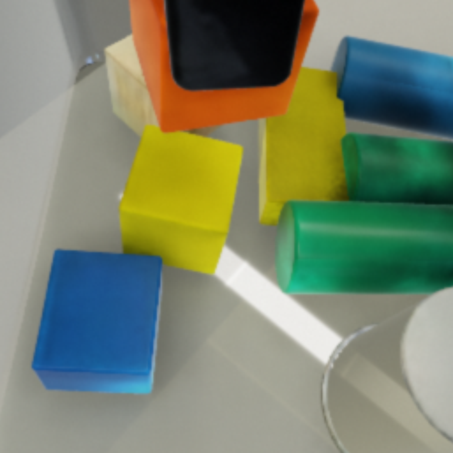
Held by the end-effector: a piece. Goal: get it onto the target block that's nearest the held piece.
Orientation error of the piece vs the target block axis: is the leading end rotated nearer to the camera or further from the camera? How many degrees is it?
0°
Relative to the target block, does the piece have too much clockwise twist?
No.
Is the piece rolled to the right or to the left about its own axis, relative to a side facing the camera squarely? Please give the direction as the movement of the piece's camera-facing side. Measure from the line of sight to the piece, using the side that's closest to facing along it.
right
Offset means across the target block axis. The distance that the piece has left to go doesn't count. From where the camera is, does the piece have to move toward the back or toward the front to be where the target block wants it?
front
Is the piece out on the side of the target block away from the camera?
Yes
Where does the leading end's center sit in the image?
(208, 78)
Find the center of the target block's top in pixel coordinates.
(184, 174)
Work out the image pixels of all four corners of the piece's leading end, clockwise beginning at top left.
(130, 41), (248, 30), (287, 116), (161, 136)
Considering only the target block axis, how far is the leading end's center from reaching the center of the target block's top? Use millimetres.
27.6 mm
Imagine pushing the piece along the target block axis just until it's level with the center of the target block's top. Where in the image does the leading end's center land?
(201, 152)
